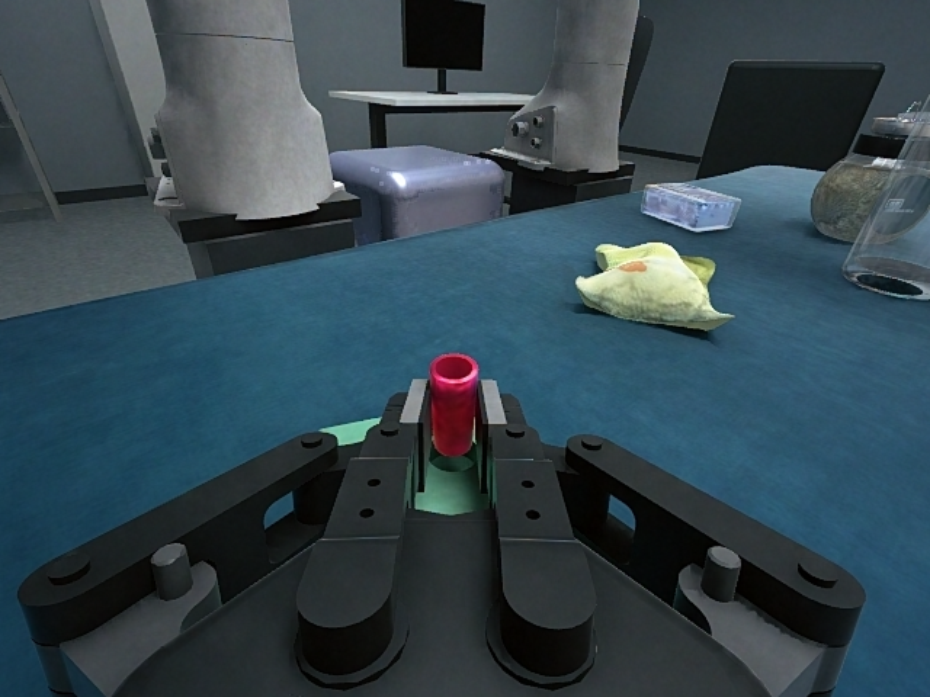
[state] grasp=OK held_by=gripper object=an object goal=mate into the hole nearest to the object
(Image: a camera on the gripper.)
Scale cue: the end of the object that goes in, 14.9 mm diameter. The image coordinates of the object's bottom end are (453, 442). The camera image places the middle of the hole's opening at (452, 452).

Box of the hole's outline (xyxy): [426, 434, 478, 472]
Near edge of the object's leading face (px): (452, 457)
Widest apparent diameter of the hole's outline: 52 px
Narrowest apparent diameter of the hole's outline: 38 px
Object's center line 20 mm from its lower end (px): (453, 402)
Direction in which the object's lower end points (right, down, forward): [-0.02, 0.82, 0.58]
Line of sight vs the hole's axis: 45°
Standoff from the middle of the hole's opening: 2 mm
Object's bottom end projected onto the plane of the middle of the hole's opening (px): (452, 446)
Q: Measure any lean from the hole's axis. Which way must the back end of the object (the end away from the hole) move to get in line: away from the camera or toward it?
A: Away from the camera
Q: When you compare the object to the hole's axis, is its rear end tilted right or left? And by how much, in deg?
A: 1° left
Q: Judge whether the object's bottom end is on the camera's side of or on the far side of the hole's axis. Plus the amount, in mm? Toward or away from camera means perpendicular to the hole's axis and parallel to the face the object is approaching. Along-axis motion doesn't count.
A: 3 mm to the far side
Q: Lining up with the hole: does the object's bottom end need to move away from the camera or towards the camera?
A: Towards
